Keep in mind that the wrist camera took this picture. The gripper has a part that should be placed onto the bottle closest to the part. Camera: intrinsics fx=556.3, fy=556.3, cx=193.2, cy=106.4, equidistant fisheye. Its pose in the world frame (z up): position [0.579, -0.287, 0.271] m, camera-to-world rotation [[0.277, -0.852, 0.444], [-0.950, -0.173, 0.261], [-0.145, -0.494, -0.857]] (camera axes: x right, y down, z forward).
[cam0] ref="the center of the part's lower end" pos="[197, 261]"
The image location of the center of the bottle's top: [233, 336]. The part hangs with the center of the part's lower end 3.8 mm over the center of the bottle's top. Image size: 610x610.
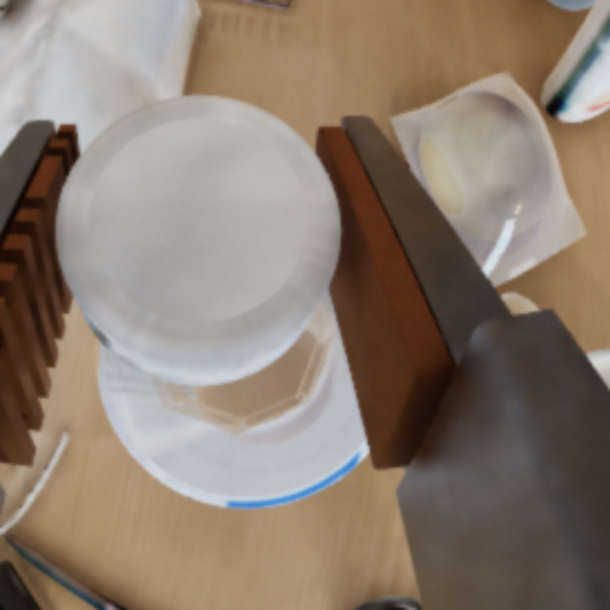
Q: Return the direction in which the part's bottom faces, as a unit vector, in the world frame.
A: [-0.06, 0.13, -0.99]
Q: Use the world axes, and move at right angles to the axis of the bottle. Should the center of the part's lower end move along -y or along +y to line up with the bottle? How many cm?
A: 0.6 cm -y
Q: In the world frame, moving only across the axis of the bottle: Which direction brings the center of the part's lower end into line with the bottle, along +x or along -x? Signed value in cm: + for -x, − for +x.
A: 0.7
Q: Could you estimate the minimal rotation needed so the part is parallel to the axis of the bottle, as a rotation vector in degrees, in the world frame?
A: [-8, -3, 0]
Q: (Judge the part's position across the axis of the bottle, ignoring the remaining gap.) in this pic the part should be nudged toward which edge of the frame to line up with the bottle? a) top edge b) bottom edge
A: b
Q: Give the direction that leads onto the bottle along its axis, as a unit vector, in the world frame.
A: [0.00, 0.00, -1.00]
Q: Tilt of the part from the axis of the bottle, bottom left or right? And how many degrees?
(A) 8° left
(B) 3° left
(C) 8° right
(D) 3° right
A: A
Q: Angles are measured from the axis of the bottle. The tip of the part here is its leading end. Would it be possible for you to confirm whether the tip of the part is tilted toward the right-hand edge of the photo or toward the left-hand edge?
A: It is tilted toward the left-hand edge.
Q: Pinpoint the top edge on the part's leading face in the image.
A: [197, 150]
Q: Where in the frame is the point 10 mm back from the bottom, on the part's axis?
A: [198, 236]
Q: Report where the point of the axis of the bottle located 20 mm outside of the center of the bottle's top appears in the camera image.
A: [216, 312]
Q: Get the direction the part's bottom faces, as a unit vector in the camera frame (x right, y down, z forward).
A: [0.00, 0.52, 0.86]
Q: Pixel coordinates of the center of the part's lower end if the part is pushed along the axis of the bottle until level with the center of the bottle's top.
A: [201, 268]
